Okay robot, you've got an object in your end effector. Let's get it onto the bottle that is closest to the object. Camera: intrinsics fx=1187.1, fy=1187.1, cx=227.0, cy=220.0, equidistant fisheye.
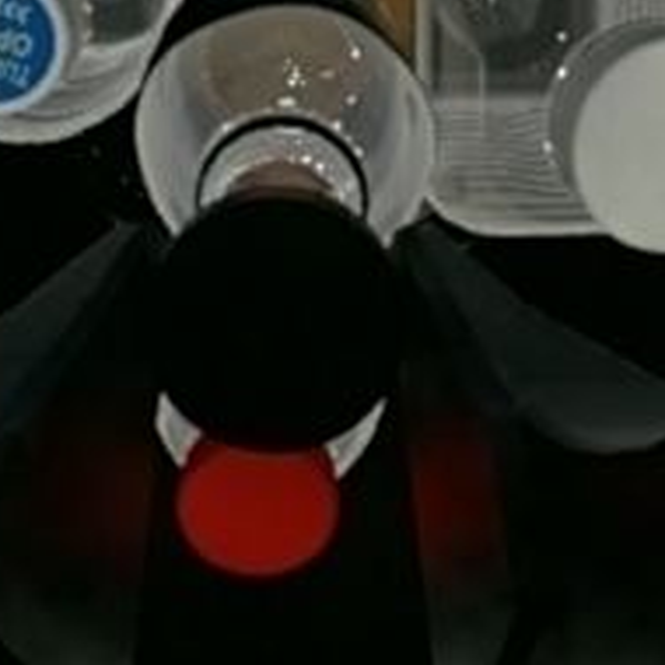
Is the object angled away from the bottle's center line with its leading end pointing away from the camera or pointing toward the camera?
Away
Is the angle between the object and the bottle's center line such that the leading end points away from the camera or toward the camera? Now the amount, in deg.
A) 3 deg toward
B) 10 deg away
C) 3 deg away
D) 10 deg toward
B
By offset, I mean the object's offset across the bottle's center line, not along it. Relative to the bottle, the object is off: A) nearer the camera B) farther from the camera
A
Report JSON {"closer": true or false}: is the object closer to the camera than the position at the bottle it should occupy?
{"closer": true}
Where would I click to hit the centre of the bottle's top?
(279,224)
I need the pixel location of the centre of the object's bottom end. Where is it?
(276,308)
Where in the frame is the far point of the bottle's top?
(275,293)
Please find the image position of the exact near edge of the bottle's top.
(284,151)
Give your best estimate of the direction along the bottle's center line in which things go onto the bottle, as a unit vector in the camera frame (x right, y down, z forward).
[0.06, -0.31, 0.95]
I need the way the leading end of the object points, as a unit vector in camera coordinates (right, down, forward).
[0.06, -0.15, 0.99]
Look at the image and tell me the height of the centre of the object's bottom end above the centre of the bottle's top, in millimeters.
55 mm
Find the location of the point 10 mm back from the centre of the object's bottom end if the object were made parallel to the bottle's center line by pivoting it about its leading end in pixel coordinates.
(274,342)
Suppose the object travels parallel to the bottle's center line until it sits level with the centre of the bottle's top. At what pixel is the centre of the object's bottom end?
(284,180)
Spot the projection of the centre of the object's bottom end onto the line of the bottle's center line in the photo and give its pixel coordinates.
(270,365)
